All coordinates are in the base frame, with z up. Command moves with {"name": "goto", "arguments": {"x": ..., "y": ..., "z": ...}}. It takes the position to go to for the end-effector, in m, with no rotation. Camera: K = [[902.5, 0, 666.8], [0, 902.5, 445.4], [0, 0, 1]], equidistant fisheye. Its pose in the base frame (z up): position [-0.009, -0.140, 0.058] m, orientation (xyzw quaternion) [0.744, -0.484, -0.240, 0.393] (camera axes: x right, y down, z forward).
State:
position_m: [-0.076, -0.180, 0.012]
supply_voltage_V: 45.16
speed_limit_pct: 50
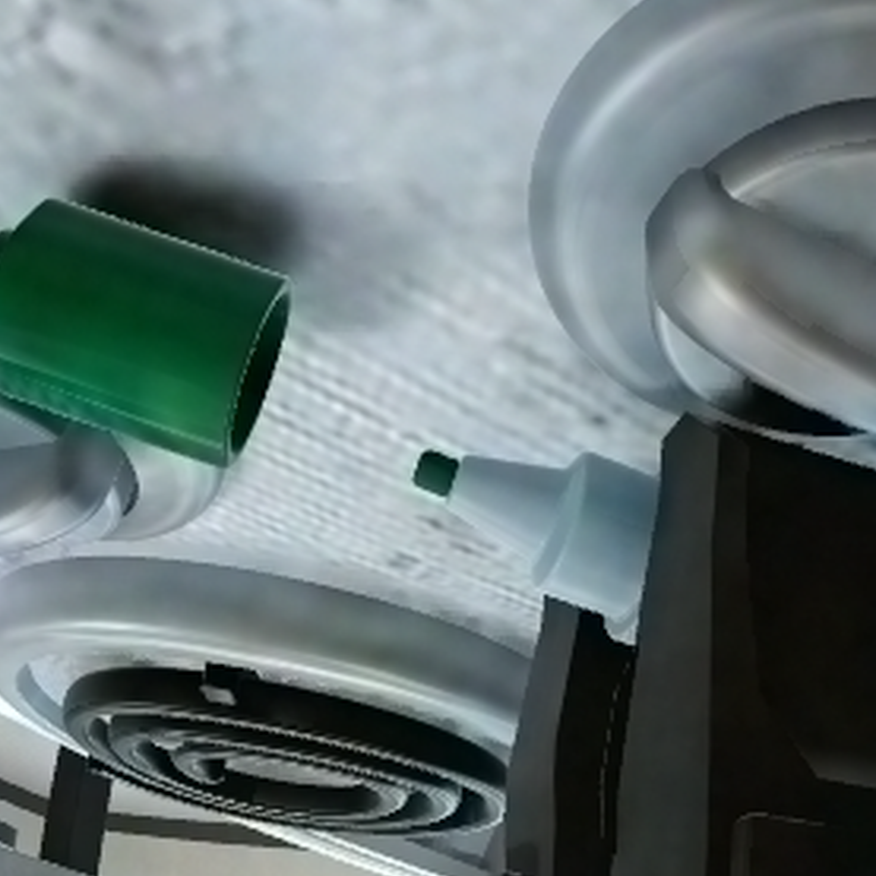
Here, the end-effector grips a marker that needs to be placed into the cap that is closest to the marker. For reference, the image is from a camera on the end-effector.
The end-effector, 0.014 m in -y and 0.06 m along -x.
{"name": "goto", "arguments": {"x": -0.136, "y": -0.194, "z": 0.012}}
